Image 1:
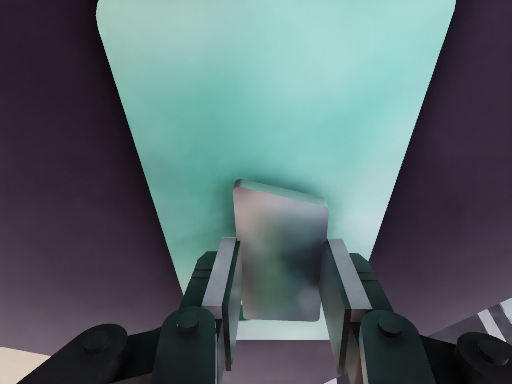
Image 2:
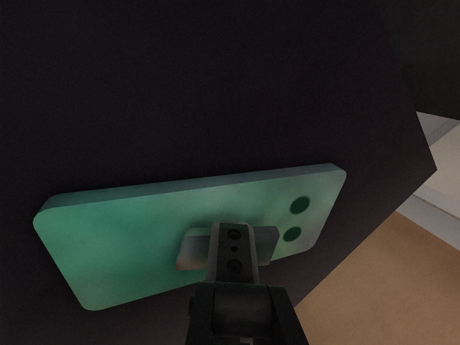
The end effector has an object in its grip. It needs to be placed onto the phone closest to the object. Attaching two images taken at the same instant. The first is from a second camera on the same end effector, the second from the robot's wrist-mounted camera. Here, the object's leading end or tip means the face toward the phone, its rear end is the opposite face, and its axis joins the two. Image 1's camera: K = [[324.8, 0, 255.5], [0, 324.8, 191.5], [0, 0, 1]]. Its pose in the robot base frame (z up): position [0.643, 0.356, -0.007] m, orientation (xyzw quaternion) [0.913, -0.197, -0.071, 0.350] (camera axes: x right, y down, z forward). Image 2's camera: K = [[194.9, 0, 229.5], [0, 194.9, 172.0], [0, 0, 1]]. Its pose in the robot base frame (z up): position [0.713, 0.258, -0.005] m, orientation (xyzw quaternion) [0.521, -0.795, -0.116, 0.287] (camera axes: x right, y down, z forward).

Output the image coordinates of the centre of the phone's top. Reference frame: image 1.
[270, 242]
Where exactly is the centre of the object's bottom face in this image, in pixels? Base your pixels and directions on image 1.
[280, 252]
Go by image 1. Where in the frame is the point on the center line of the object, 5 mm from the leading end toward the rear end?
[281, 261]
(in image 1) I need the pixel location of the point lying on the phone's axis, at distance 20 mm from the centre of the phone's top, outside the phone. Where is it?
[272, 288]
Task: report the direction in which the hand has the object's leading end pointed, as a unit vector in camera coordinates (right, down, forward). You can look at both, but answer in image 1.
[0.03, -0.47, 0.88]
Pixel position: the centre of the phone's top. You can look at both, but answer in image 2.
[226, 237]
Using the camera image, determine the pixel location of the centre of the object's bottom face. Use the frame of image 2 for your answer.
[225, 244]
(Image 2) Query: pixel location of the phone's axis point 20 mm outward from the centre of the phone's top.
[238, 263]
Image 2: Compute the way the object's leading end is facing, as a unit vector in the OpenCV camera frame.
[-0.10, -0.52, 0.85]
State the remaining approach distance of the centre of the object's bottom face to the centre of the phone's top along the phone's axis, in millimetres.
8 mm
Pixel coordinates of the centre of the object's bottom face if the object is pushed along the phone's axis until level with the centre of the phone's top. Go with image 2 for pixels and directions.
[221, 234]
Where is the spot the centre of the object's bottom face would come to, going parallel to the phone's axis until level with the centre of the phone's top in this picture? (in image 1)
[279, 235]
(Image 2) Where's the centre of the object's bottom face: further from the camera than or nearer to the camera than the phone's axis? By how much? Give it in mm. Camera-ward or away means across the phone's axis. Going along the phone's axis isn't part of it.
Nearer, 4 mm
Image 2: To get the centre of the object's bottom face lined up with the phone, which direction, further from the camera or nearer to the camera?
Further
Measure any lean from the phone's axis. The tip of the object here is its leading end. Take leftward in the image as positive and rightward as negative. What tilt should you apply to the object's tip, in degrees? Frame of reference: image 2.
13°
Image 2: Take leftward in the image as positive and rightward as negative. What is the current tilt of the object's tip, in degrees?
-13°
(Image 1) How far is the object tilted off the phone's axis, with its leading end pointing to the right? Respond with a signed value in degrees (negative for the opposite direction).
+1
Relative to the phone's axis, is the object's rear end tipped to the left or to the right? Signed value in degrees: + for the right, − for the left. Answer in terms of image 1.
-1
